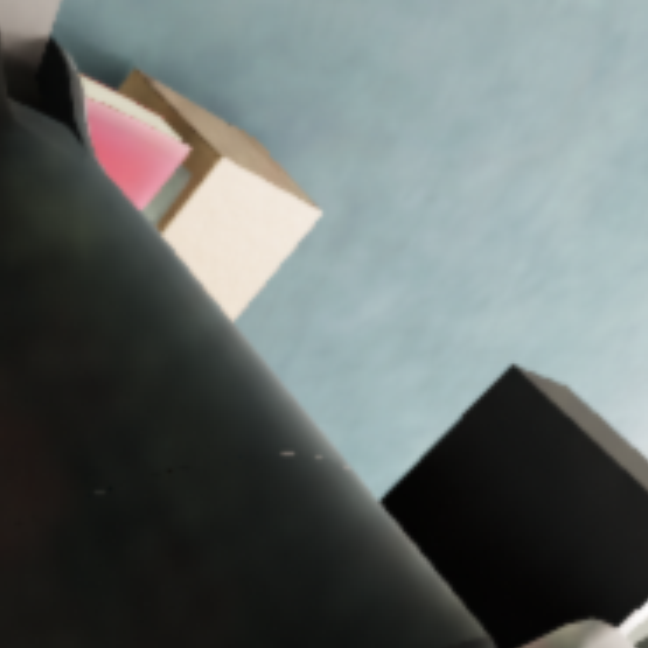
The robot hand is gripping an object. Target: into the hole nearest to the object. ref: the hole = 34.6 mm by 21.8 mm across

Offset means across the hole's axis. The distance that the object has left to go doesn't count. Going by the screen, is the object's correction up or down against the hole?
The correction is down on the screen.
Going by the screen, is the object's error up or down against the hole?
The error is up on the screen.
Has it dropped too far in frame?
No
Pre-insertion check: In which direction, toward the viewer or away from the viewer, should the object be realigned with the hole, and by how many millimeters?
Away from the viewer, 8.1 mm
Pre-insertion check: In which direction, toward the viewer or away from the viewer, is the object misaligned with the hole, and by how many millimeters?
Toward the viewer, 8.1 mm
